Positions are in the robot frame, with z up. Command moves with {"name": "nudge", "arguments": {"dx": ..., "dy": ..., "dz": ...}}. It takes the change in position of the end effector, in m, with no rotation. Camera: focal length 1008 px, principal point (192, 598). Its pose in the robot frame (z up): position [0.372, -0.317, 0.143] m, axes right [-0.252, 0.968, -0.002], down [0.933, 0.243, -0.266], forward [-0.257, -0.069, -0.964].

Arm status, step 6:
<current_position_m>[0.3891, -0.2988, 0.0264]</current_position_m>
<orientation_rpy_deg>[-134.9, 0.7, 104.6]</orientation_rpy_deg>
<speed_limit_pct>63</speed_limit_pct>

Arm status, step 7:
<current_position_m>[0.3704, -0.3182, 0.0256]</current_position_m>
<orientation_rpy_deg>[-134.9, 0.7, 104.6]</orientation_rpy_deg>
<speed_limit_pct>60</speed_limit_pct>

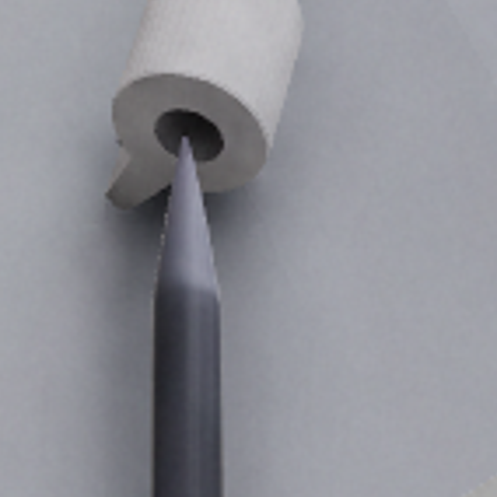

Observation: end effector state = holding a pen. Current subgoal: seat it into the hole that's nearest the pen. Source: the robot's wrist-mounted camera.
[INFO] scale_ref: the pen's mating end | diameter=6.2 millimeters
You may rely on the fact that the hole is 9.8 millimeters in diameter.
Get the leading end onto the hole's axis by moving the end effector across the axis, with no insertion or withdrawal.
{"name": "nudge", "arguments": {"dx": 0.0000, "dy": 0.0001, "dz": -0.0020}}
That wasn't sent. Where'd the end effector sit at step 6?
[0.3891, -0.2988, 0.0264]
